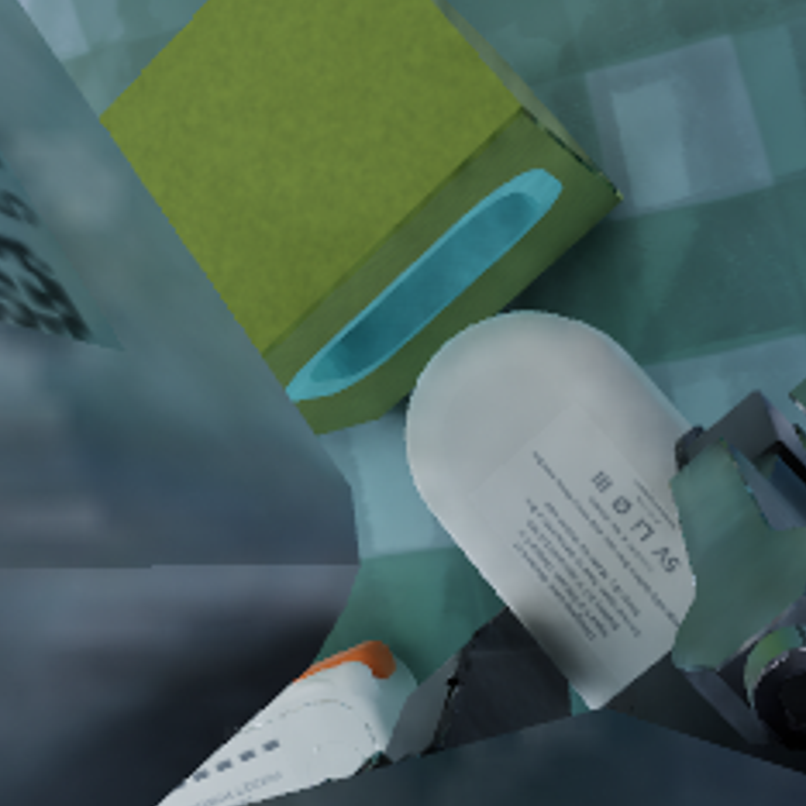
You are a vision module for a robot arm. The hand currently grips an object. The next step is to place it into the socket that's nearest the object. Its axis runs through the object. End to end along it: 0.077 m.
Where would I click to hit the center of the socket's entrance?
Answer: (427, 290)
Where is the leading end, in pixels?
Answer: (458, 344)
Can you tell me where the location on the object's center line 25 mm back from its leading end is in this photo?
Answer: (562, 467)
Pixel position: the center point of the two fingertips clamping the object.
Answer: (624, 523)
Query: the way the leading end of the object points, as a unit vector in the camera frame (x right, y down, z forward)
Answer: [-0.63, -0.76, 0.17]
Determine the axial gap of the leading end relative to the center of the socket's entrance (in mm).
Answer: 9.3 mm
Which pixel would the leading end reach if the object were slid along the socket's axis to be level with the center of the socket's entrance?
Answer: (420, 299)
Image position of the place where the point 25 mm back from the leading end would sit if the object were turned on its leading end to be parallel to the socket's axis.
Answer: (562, 468)
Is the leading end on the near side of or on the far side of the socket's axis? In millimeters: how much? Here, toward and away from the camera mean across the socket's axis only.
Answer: Can't tell exactly from this view: probably between 8.0 mm to the near side and 3.0 mm to the far side. I'd look again from closer, or from another side.
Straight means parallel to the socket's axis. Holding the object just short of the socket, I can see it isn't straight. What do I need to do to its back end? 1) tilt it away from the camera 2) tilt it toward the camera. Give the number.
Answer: 1
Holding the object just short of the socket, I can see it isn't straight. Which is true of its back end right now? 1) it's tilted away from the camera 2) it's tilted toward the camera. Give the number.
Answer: 2
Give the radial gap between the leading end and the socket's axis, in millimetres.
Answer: 2.4 mm
